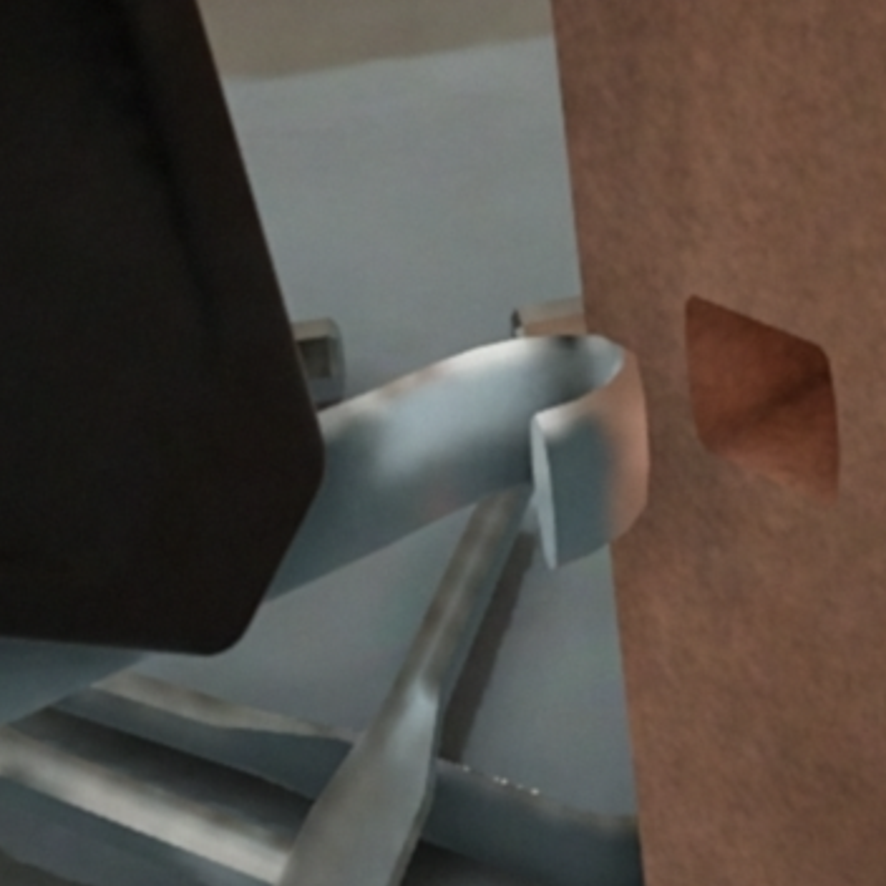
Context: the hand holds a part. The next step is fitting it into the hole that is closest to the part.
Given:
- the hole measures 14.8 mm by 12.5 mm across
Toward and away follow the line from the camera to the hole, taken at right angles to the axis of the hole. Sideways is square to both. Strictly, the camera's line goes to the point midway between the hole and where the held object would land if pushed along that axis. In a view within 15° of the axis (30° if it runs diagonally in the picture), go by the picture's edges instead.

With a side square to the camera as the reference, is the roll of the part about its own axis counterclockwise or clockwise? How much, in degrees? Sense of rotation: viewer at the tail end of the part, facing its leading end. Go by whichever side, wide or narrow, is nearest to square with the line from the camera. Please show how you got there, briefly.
Across its leading end, its midline runs from (624, 336) to (636, 481)
Square to the camera, that would run from (599, 335) to (662, 485)
So it's rolled about 32° clockwise
So: 32° clockwise
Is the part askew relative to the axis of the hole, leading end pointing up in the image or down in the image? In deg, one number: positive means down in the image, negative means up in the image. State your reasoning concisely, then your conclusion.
Leading end at (630, 410)
30 mm back along its center line: (170, 612)
If it were straight, that would be at (191, 642)
The difference has a component of 36.3 px up in the image
At about 18.69 px/mm, that's 36.3 / 18.69 = 1.9 mm
Its tail end leans asin(1.9 / 30) = 4° that way, so its leading end points down in the image
So: 4
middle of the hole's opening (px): (760, 399)
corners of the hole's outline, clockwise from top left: (680, 289), (833, 350), (842, 513), (694, 444)
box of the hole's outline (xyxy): [680, 289, 842, 513]
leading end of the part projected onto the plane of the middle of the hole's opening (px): (736, 354)
